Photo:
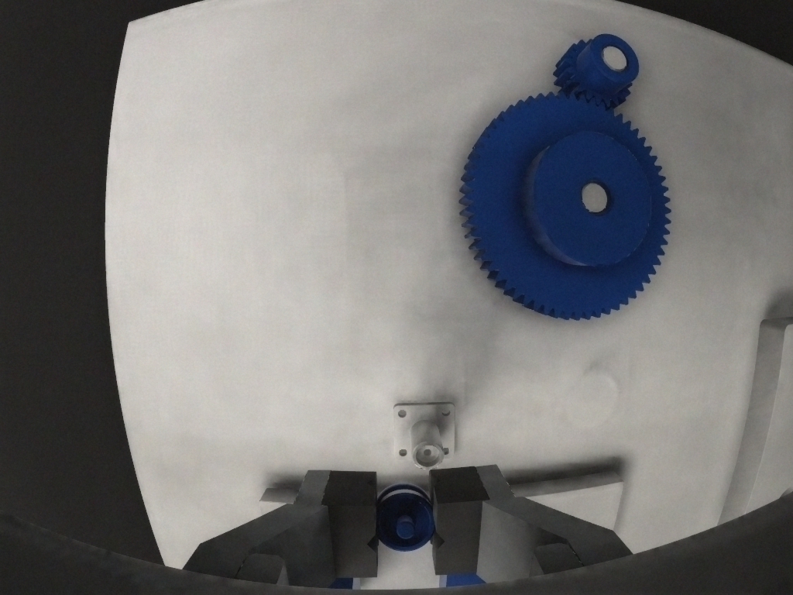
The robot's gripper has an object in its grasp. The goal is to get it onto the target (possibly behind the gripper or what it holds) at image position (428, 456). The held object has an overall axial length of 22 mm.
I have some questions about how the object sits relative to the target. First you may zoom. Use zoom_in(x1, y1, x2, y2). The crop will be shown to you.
zoom_in(260, 355, 500, 595)
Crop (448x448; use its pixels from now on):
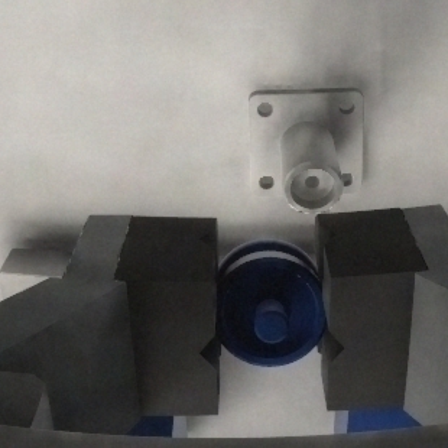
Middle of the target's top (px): (313, 189)
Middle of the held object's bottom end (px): (267, 290)
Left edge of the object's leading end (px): (212, 294)
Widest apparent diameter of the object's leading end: 110 px
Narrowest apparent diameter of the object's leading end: 103 px
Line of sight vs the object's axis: 10°
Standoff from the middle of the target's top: 0.0123 m
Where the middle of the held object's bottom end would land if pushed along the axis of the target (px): (265, 241)
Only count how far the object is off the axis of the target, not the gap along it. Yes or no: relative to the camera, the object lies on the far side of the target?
Yes
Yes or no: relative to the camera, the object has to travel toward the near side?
Yes
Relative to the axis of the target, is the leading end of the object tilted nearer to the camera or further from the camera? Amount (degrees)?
Further, 24°
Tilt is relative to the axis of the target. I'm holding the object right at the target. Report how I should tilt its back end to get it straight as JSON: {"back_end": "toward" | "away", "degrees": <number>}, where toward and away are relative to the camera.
{"back_end": "away", "degrees": 24}
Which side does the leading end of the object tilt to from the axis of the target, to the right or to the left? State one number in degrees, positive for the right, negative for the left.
-3
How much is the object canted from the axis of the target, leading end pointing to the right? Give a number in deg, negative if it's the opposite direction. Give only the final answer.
-3
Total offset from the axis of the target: 0.0105 m
